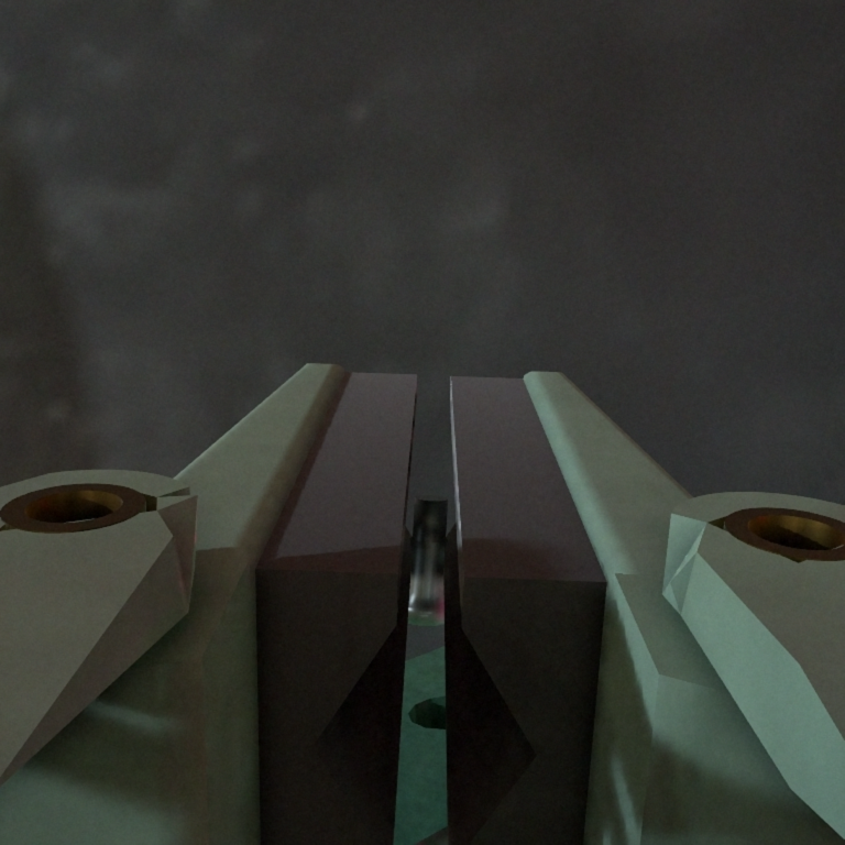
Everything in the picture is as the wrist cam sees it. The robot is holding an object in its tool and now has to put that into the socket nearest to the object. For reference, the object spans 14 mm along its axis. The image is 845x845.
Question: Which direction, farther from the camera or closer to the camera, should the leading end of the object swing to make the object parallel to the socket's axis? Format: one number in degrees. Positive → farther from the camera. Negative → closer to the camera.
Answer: 1.4
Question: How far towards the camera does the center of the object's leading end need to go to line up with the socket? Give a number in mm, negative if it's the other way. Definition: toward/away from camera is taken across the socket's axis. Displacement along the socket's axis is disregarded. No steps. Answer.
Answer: 1.6
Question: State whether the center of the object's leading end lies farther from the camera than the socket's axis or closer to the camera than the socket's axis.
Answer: farther
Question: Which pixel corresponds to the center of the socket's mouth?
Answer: [446, 711]
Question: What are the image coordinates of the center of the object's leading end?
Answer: [424, 620]
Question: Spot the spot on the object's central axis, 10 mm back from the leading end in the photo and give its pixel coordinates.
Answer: [429, 530]
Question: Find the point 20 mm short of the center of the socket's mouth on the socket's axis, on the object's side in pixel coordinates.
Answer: [432, 531]
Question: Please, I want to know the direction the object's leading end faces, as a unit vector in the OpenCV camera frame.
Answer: [-0.05, 0.99, 0.09]
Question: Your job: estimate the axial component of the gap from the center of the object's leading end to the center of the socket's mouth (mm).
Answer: 9.8 mm
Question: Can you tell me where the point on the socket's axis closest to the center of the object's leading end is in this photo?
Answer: [439, 624]
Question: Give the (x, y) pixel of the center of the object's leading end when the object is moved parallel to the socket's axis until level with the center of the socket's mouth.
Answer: [431, 706]
